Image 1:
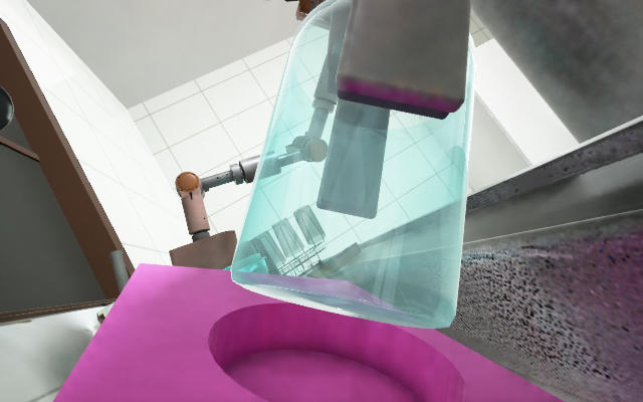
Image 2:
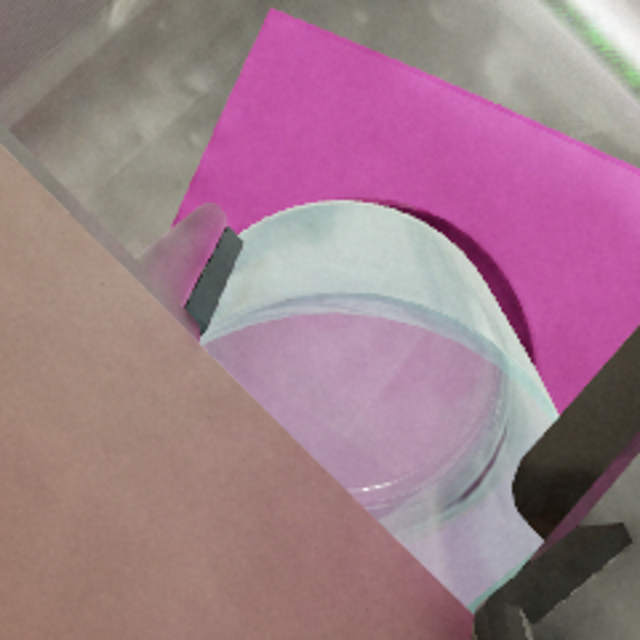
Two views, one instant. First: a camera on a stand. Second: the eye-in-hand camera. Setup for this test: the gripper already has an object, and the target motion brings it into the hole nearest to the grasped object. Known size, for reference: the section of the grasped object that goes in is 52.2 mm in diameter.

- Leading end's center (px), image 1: (335, 308)
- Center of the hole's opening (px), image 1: (334, 343)
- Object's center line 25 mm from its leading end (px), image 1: (353, 209)
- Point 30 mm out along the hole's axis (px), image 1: (355, 220)
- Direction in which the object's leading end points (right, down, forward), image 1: [-0.20, 0.91, -0.37]
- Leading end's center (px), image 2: (340, 357)
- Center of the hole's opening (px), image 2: (357, 374)
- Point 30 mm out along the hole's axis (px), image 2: (316, 384)
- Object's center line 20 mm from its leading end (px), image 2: (339, 400)
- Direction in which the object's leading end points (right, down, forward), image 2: [-0.05, -0.38, 0.93]
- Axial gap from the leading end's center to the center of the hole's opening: 0.9 cm
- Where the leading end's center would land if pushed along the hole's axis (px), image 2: (352, 355)
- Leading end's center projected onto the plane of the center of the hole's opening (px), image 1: (328, 347)
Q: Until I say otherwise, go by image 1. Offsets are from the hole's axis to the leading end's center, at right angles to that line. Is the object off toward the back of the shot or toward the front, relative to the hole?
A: Toward the front
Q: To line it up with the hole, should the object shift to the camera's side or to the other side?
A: the other side
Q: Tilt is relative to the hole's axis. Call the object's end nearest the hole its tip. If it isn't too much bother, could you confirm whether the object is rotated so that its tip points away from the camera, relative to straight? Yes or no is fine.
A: No
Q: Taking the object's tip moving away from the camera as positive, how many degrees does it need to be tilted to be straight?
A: 19.6°
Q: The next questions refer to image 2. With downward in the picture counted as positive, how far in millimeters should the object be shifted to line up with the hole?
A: +3 mm
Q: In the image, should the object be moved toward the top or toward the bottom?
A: Bottom
